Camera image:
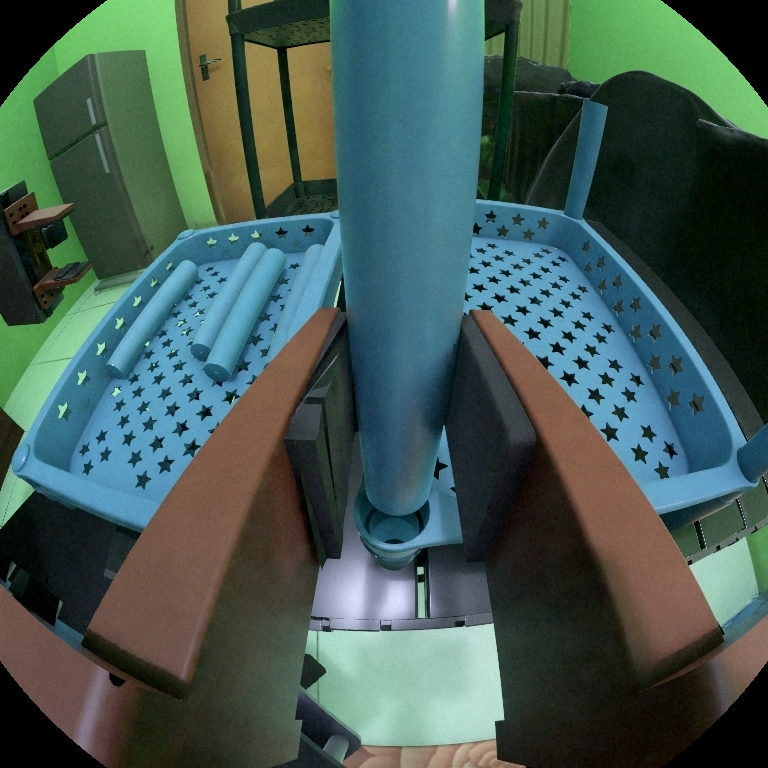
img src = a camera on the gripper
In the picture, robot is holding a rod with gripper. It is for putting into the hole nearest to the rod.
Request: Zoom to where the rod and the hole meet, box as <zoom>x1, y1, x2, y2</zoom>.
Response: <zoom>230, 310, 580, 660</zoom>
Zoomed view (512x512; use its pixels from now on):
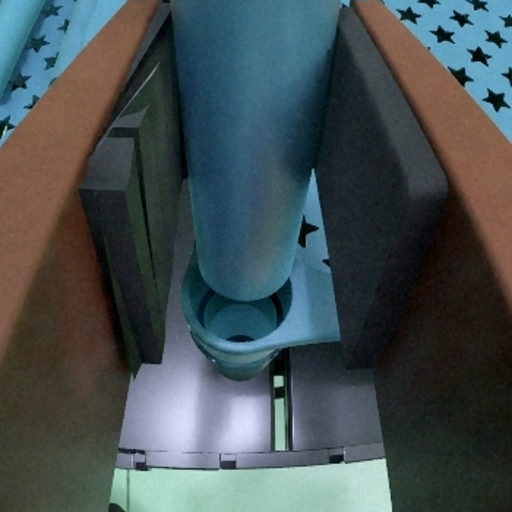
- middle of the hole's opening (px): (240, 292)
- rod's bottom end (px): (245, 263)
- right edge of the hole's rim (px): (292, 293)
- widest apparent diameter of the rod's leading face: 93 px
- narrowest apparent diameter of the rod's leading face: 77 px
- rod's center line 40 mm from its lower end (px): (252, 93)
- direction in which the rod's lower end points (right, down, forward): [0.01, 0.78, 0.62]
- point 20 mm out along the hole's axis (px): (241, 252)
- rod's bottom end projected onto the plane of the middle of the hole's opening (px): (245, 268)
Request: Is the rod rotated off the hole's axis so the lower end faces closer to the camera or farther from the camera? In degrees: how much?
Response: closer, 11°
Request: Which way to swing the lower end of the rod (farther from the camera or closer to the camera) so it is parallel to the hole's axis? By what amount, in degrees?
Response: farther, 11°
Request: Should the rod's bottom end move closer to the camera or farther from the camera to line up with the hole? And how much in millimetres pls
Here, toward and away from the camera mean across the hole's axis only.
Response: closer, 5.1 mm
